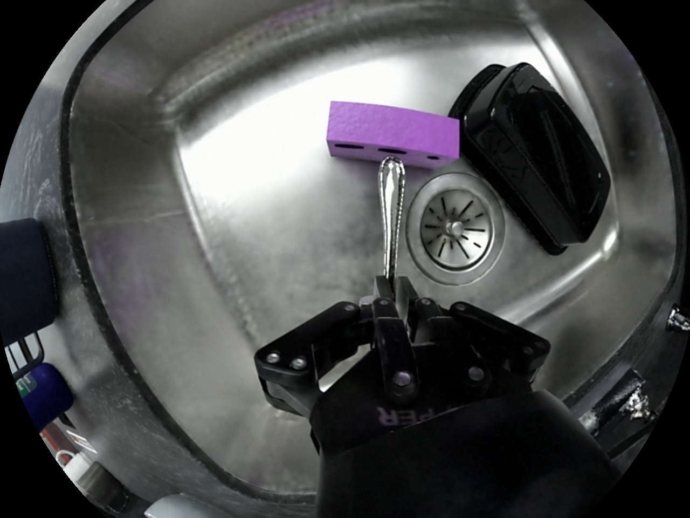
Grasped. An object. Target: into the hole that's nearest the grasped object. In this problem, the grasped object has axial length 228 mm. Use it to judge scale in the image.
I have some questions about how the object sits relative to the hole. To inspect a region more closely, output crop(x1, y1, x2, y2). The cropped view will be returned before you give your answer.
crop(330, 130, 480, 280)
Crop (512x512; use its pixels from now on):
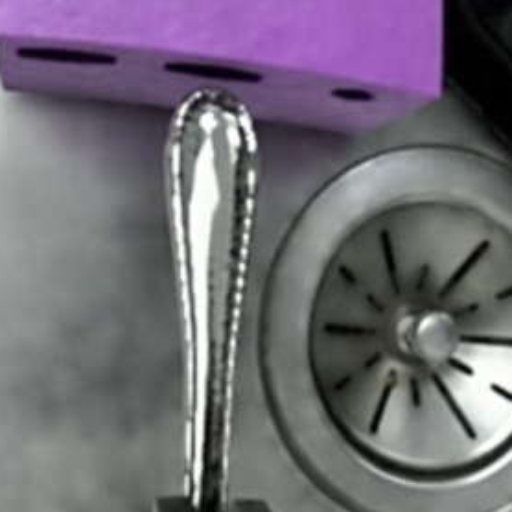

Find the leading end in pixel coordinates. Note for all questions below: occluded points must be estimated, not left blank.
(211, 91)

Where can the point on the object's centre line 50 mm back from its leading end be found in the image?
(211, 307)

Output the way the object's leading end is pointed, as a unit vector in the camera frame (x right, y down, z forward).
[0.04, -1.00, 0.00]

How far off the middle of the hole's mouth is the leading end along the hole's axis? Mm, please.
5 mm

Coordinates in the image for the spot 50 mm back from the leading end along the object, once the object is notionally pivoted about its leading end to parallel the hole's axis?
(193, 309)

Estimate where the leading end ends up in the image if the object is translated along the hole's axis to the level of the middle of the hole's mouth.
(212, 72)

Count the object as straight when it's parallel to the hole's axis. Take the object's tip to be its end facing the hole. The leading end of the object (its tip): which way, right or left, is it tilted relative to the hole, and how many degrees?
Left, 4°

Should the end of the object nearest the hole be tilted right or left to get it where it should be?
right

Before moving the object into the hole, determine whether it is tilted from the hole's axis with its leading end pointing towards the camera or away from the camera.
away

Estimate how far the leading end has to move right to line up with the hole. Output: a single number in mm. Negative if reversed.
0
